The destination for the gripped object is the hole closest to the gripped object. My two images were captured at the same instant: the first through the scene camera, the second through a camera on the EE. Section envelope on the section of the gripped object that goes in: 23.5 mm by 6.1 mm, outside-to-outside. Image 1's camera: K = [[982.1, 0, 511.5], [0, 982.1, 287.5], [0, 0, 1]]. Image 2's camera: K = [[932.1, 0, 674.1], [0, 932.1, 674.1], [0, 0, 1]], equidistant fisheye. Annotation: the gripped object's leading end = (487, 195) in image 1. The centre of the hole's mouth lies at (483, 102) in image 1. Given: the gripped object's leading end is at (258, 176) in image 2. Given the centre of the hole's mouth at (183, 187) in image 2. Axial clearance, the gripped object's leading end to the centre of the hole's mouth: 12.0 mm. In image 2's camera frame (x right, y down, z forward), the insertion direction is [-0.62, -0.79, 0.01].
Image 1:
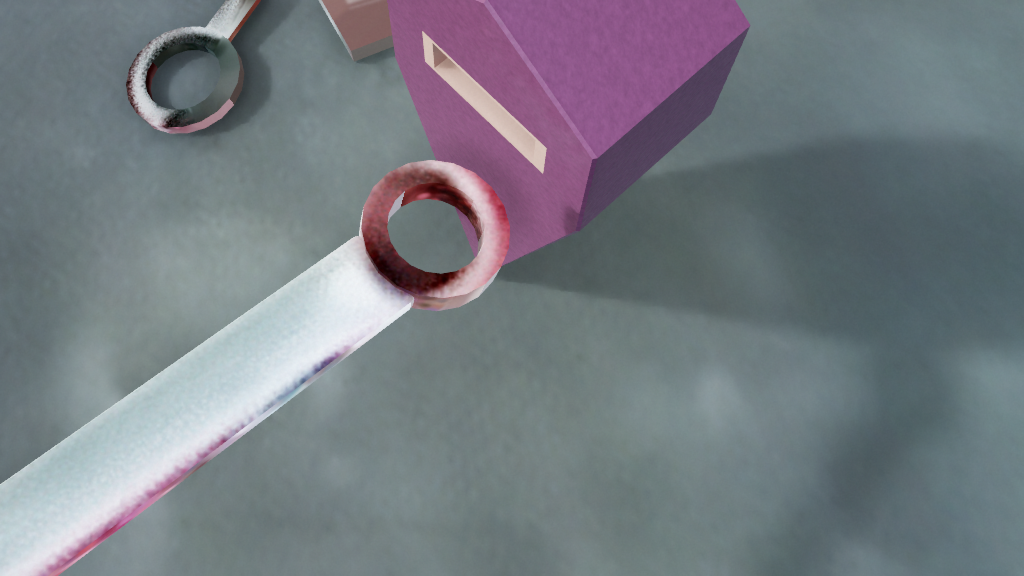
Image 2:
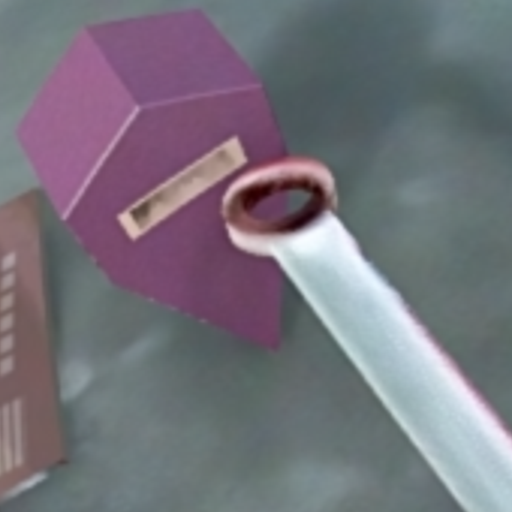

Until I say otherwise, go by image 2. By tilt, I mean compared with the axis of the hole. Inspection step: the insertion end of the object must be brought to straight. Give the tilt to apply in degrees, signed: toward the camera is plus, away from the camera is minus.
9.1°
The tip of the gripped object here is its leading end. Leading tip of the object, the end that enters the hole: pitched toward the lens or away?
Away
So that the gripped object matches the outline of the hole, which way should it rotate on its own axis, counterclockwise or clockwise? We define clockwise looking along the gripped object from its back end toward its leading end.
Counterclockwise
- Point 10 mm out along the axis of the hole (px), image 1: (439, 138)
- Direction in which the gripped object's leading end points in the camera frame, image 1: [0.72, -0.57, 0.39]
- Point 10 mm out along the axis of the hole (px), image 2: (201, 214)
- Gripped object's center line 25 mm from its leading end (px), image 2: (306, 238)
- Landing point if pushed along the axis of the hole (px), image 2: (234, 145)
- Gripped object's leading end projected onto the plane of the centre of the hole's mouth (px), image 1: (540, 150)
